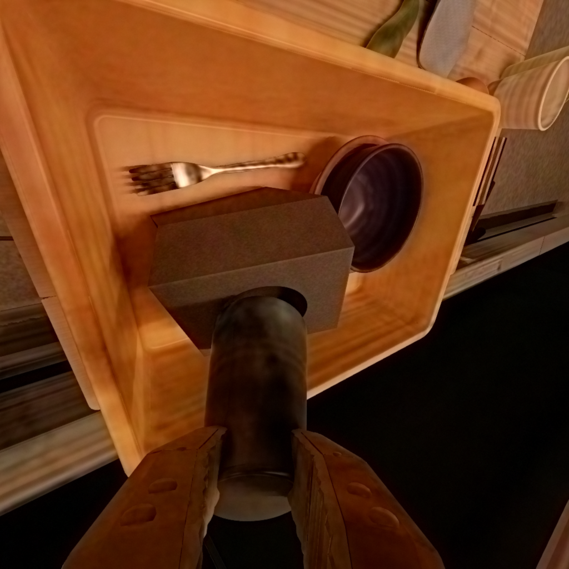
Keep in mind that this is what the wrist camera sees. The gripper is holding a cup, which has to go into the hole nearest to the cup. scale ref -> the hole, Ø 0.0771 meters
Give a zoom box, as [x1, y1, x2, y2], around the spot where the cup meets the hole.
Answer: [100, 210, 400, 510]
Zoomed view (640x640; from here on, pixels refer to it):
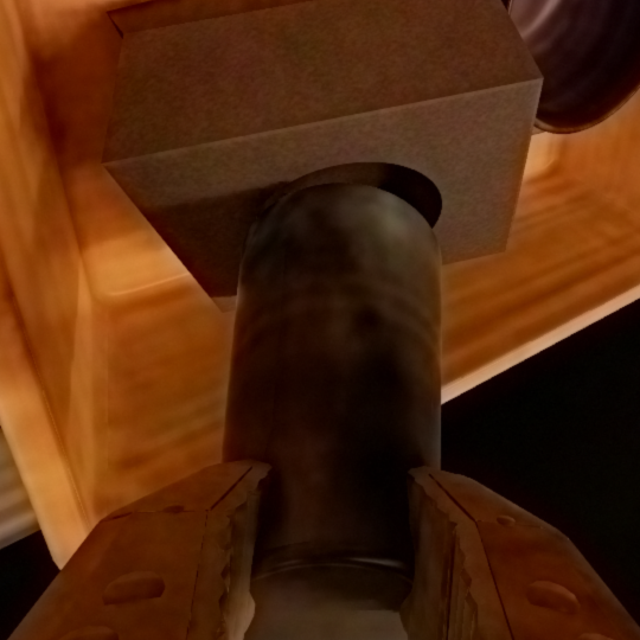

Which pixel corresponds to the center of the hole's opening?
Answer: (350, 223)

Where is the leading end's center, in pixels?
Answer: (342, 267)

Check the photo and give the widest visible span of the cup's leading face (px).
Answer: 200 px

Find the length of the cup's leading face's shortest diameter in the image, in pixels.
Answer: 158 px

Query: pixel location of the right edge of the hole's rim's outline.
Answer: (443, 206)

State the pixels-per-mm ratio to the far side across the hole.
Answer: 1.3

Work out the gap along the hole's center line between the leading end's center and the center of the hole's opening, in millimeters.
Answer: 19.9 mm

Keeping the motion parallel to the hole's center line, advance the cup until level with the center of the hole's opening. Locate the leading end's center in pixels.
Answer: (335, 223)

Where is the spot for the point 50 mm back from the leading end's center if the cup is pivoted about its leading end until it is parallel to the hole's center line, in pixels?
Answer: (364, 407)

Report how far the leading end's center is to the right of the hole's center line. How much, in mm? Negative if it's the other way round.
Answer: -6.1

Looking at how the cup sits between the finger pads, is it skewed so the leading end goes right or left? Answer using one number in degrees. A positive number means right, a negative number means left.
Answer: -0.9

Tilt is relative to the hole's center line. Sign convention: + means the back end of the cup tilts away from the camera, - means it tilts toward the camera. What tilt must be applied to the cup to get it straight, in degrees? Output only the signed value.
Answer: +22.5

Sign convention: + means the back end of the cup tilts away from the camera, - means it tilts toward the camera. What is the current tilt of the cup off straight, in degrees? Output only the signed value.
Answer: -22.5

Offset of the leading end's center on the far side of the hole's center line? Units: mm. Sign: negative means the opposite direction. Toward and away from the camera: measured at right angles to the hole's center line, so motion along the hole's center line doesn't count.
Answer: -1.8
